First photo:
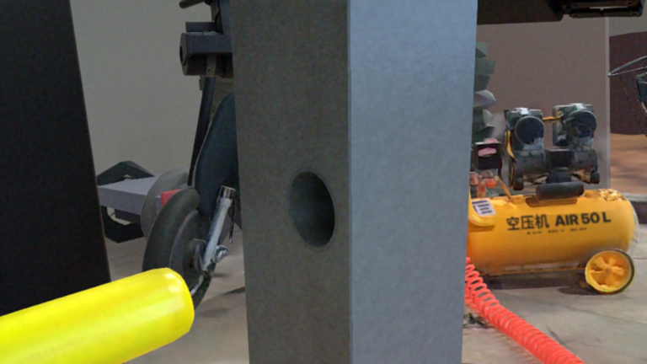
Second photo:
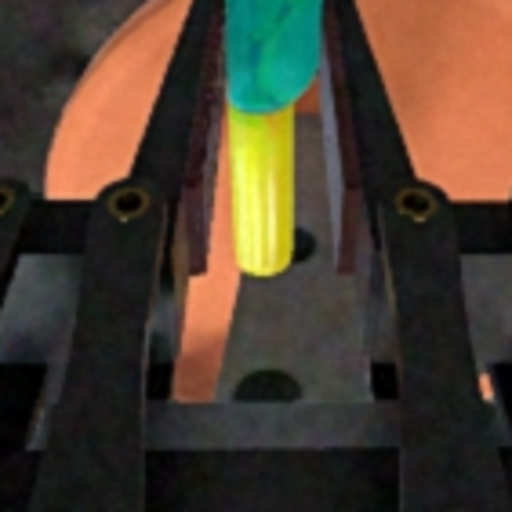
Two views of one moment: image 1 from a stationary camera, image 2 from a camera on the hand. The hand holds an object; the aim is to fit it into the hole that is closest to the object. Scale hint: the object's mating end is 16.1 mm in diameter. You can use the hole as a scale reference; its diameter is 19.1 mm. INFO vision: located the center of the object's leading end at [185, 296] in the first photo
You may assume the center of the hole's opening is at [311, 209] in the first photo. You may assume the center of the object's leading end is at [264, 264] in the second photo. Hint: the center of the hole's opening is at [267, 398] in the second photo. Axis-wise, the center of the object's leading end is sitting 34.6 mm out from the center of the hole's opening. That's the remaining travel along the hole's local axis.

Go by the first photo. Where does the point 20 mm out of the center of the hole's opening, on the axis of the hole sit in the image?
[239, 225]
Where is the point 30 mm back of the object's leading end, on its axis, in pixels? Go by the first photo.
[33, 352]
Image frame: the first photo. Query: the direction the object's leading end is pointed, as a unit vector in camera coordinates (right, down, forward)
[0.80, -0.23, 0.56]
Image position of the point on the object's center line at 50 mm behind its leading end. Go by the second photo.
[260, 97]
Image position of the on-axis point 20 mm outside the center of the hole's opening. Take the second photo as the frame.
[265, 342]
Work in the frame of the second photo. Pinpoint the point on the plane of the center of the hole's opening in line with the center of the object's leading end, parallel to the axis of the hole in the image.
[267, 359]
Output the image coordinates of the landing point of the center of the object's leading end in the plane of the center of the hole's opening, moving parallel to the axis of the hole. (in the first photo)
[315, 258]
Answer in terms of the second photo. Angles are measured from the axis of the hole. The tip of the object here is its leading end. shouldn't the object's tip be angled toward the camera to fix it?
no
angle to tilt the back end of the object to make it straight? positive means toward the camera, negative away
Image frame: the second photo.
+4°
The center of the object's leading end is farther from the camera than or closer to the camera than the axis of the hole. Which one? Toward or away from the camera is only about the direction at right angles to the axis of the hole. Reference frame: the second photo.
Farther
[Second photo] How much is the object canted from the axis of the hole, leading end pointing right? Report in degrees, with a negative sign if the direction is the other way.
-1
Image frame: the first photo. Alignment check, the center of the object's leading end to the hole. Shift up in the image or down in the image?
Up
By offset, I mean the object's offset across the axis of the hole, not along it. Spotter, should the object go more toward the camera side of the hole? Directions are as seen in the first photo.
Yes
